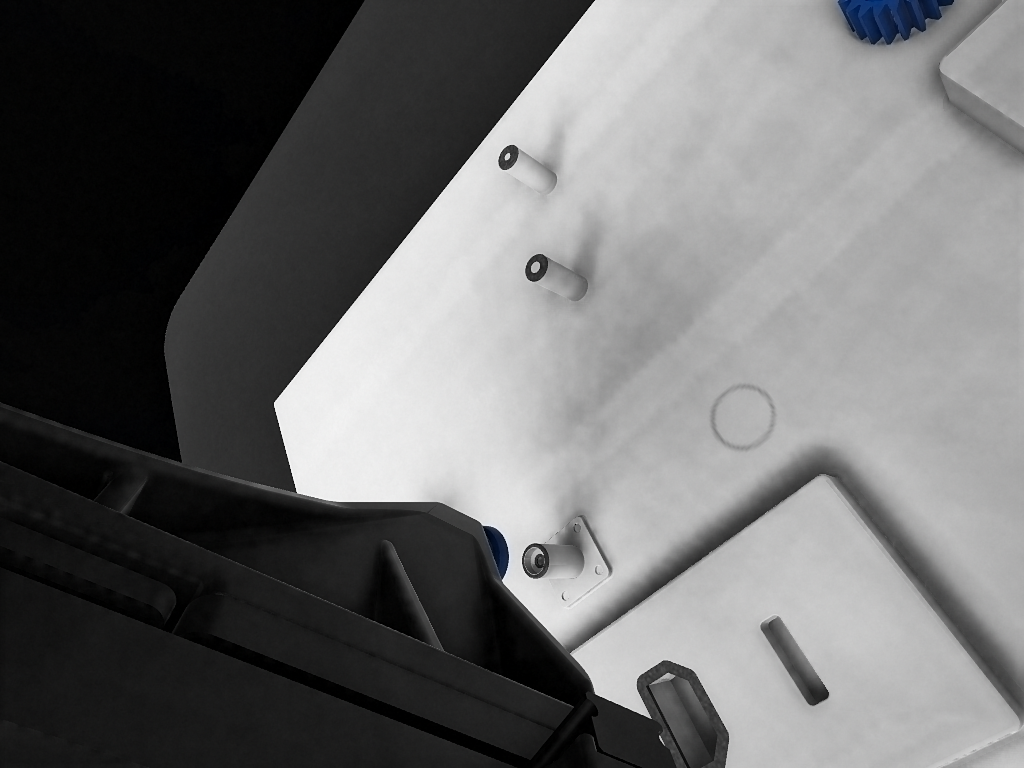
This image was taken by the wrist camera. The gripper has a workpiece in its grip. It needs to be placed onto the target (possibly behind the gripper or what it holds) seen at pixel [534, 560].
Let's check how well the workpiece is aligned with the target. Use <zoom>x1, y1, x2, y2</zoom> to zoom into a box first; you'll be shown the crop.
<zoom>450, 500, 580, 630</zoom>
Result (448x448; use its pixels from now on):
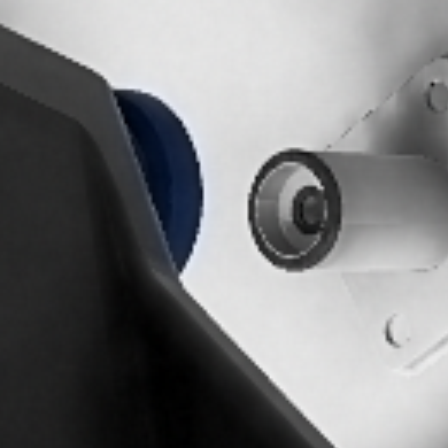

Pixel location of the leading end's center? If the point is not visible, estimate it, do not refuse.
(127, 199)

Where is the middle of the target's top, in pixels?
(290, 209)

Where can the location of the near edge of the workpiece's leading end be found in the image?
(208, 200)

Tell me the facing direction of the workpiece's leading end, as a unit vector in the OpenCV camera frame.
[0.66, 0.21, 0.72]

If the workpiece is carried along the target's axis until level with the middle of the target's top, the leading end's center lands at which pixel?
(241, 201)

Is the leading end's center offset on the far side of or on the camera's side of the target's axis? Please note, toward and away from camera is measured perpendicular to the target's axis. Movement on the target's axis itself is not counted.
Far side

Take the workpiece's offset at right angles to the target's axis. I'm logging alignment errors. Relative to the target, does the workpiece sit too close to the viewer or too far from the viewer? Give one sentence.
It sits too far from the viewer.
